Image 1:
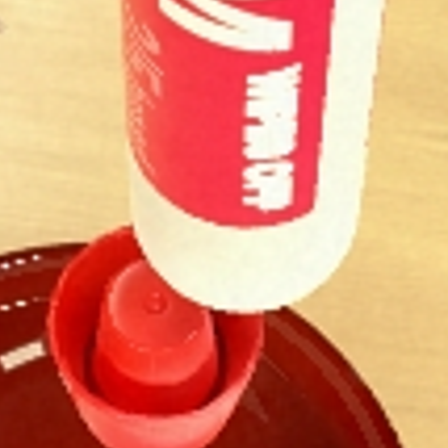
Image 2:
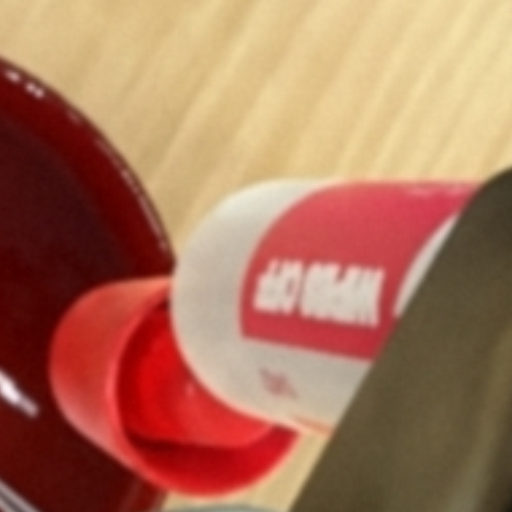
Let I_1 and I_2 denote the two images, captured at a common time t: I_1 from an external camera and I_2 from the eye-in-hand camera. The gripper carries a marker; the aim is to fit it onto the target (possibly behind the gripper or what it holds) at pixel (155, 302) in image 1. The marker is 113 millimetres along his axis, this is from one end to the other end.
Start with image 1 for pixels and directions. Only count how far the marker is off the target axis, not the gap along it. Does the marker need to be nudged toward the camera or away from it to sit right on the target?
Toward it
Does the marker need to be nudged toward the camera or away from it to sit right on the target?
Toward it
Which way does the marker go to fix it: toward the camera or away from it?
Toward the camera, 4.7 mm.
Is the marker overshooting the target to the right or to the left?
right
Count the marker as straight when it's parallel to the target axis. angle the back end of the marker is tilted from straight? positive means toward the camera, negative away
-4°
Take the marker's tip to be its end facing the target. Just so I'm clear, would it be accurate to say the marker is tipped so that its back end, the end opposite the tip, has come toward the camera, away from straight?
No
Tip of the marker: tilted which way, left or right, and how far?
2° to the right
